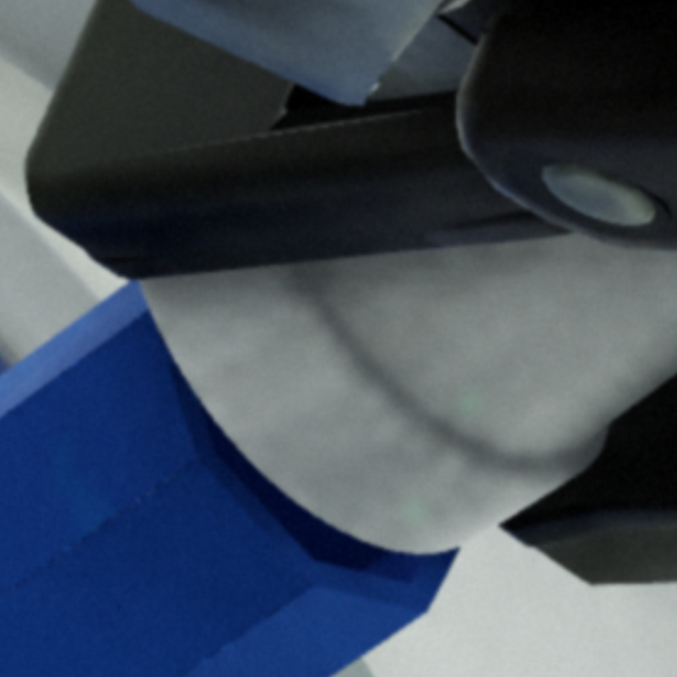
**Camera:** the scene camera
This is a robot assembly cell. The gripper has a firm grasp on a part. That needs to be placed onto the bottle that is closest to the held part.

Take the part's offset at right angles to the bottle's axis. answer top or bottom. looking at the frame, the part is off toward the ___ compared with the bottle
top

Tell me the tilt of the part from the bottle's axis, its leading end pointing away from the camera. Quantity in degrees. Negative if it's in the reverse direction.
1

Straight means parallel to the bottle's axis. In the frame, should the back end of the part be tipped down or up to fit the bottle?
up

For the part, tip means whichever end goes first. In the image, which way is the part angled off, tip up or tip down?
Tip up
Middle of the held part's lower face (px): (318, 307)
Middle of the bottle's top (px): (315, 419)
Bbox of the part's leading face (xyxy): [115, 62, 512, 557]
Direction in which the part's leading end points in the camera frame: [-0.72, 0.47, 0.52]
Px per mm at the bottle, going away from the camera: 11.5
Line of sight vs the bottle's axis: 59 deg
